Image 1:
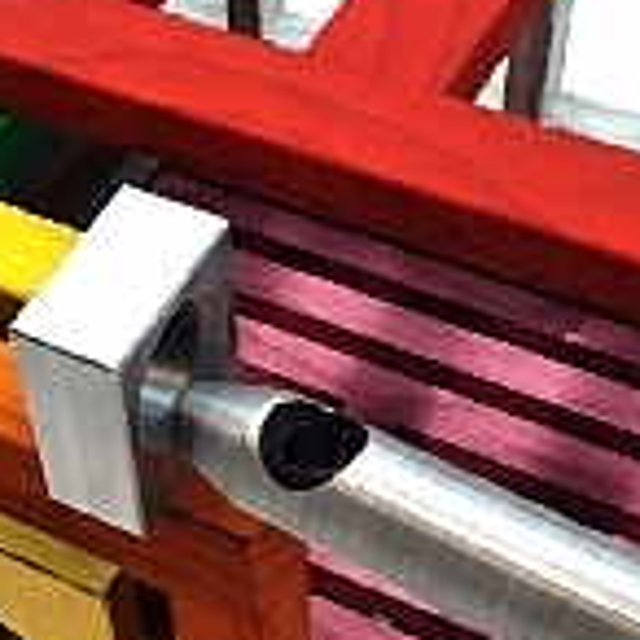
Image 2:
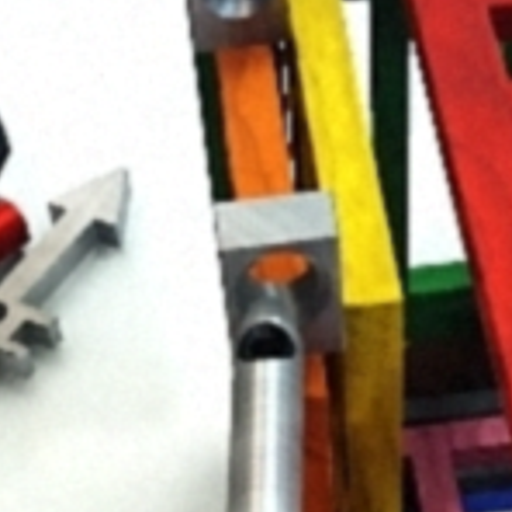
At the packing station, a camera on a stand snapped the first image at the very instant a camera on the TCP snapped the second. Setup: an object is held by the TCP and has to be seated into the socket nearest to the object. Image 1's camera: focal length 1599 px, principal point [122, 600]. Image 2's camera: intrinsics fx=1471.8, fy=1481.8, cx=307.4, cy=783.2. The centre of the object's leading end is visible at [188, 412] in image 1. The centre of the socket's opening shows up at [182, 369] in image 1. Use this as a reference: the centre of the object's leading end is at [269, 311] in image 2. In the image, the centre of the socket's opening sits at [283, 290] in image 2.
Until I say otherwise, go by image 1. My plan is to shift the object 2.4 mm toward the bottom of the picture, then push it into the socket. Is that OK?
Not yet. That move goes the wrong way. Swing the object's back end 3.7° toward the top of the picture and 5.6° away from the viewer, pivoting on its leading end. Shift the object 2.4 mm toward the top of the picture. Then push it straight in.
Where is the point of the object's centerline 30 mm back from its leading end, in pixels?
[613, 618]
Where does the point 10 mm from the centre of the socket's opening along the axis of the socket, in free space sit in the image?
[320, 422]
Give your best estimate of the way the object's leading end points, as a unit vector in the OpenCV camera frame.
[-0.78, -0.44, 0.45]
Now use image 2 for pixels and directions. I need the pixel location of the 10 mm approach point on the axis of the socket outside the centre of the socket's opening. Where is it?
[291, 350]
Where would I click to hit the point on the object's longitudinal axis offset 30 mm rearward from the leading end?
[264, 497]
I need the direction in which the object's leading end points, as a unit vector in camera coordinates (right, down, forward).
[0.00, -0.83, 0.56]
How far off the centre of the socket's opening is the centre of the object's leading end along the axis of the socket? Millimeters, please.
1.3 mm
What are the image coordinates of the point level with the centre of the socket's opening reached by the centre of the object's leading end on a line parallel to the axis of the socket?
[268, 303]
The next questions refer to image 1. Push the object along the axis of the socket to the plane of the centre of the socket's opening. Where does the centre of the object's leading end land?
[170, 405]
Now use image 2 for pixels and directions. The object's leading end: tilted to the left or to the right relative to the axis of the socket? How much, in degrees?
Right, 6.1°
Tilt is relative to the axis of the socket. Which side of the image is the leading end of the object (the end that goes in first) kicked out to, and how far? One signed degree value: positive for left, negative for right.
-6.1°
